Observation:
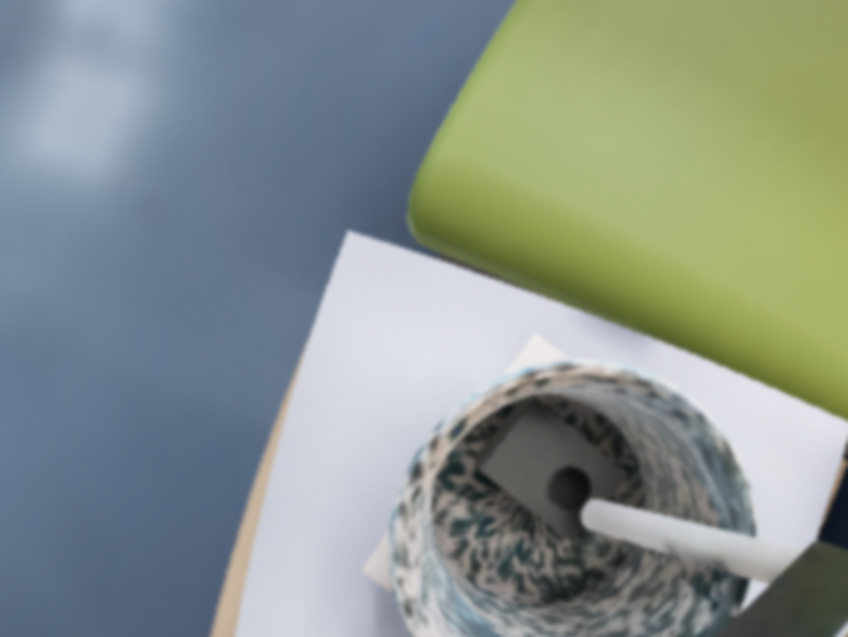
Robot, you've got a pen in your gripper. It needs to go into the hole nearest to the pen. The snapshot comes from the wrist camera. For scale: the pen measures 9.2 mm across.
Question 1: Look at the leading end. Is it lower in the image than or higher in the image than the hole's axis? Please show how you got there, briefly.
Leading end at (590, 513), hole at (569, 488)
Gap along the axis ≈ 7.0 mm
Pushed straight in, it lands at (585, 509)
Its miss has a component of 21.4 px down in the image
Scale that way ≈ 3.24 px/mm
Offset = 21.4 / 3.24 = 6.6 mm
=> Lower
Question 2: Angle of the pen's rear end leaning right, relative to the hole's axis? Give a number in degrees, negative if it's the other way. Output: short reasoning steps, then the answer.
Leading end at (590, 513)
50 mm back along its center line: (705, 545)
If it were straight, that would be at (634, 552)
The difference has a component of 76.0 px right
At about 4.06 px/mm, that's 76.0 / 4.06 = 18.7 mm
Its rear end leans asin(18.7 / 50) = 22° that way, so its leading end points left
=> +22
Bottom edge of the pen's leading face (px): (590, 527)
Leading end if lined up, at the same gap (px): (573, 492)
